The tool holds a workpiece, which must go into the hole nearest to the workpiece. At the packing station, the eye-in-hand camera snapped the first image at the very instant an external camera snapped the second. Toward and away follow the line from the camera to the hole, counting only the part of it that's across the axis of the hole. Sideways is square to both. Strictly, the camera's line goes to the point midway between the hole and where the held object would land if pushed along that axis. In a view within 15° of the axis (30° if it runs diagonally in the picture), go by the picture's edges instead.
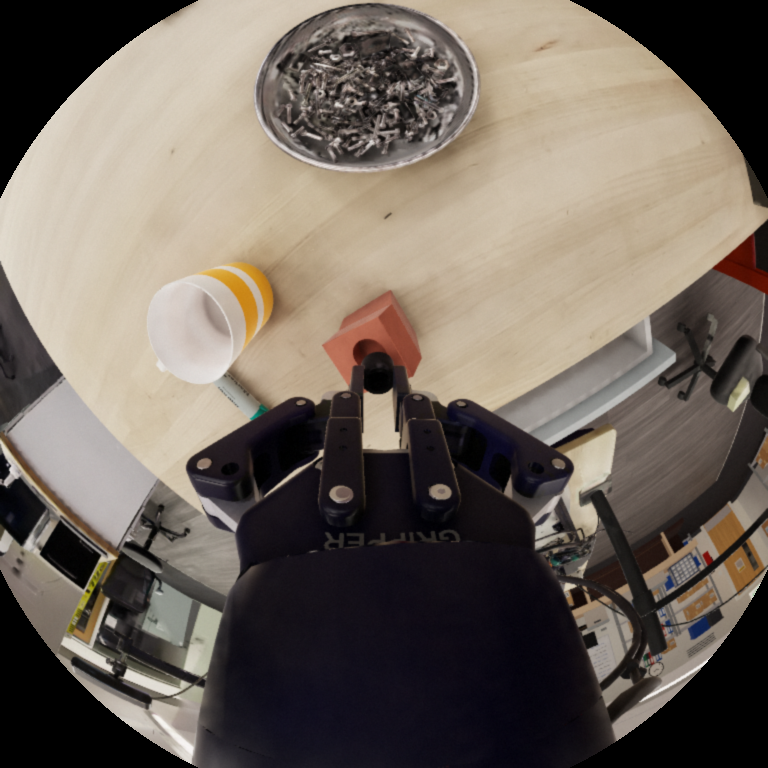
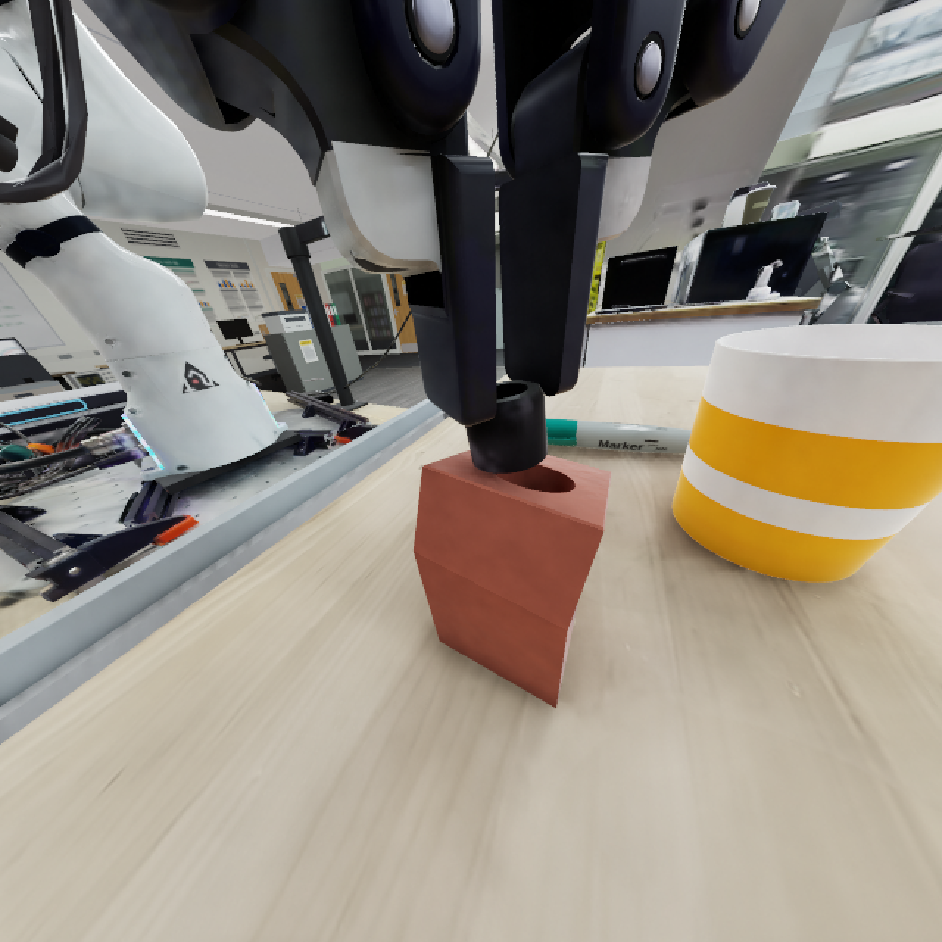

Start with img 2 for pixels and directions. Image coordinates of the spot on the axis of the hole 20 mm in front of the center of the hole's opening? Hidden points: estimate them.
(550, 401)
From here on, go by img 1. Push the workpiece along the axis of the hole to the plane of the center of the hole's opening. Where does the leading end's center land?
(380, 362)
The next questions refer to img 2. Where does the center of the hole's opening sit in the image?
(532, 474)
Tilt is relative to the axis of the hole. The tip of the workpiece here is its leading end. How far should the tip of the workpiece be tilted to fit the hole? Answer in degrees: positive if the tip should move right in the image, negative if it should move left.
-16°
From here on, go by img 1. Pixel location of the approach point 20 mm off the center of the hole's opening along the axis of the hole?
(357, 371)
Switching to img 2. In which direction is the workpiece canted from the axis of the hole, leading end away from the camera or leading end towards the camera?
away
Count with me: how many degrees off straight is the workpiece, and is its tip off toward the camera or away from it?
15 degrees, away from the camera.
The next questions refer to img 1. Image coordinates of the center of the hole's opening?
(369, 355)
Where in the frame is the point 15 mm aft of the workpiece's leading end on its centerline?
(378, 379)
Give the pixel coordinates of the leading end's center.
(377, 366)
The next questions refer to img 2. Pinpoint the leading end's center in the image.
(508, 453)
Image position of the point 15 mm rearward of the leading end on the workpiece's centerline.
(501, 399)
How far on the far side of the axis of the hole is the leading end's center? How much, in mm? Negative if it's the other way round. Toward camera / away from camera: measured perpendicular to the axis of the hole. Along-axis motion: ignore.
-2.2
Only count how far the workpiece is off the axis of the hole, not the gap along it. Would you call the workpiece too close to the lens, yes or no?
Yes
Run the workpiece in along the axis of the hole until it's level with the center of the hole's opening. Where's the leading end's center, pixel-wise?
(505, 470)
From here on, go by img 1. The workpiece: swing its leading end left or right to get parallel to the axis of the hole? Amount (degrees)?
right, 19°
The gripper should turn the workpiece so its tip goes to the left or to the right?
So the tip goes to the right.
